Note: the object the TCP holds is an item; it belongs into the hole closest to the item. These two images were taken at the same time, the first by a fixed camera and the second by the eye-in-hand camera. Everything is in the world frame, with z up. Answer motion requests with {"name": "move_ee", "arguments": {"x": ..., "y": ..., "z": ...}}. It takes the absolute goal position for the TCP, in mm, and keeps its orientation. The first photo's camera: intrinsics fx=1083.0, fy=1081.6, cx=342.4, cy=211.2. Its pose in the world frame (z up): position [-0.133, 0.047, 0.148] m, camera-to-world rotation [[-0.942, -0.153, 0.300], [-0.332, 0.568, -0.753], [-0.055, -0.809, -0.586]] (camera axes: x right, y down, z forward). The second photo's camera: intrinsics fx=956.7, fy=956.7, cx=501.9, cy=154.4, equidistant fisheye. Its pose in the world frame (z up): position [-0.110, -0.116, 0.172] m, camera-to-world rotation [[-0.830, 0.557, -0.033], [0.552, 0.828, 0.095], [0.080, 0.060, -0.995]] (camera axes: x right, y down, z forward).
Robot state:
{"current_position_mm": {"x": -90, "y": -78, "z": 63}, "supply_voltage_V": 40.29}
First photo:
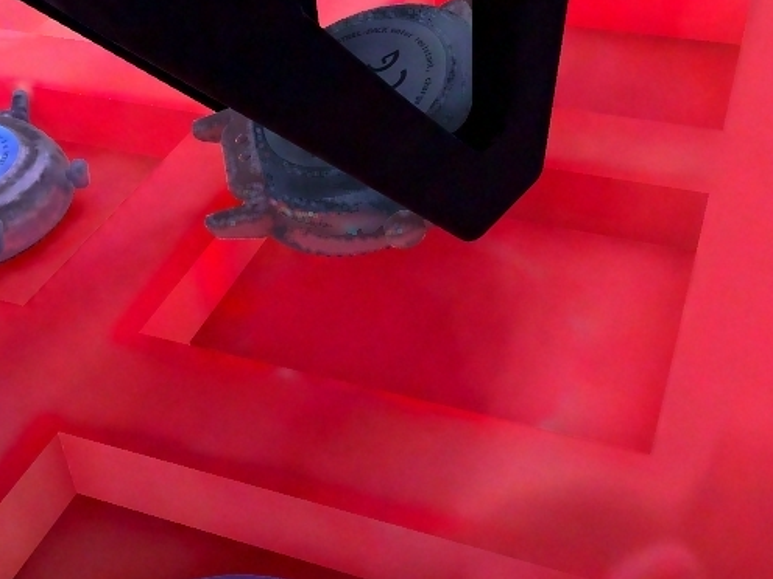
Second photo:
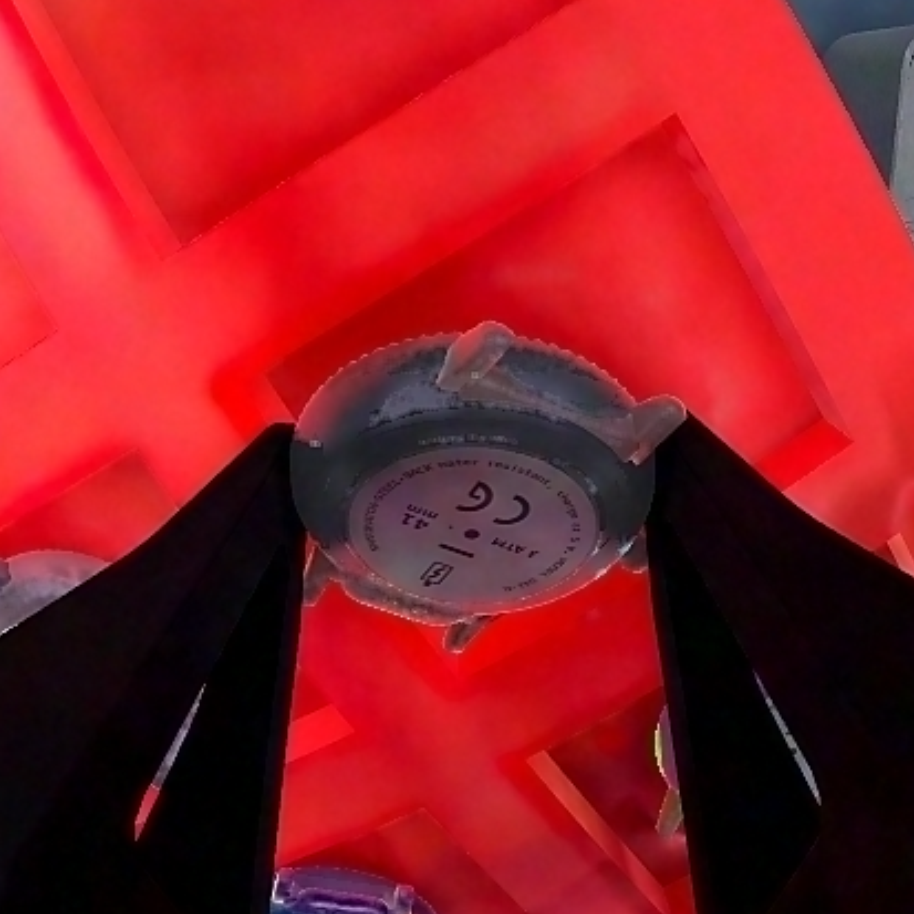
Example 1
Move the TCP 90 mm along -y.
{"name": "move_ee", "arguments": {"x": -90, "y": -168, "z": 63}}
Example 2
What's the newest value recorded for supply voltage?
40.29 V
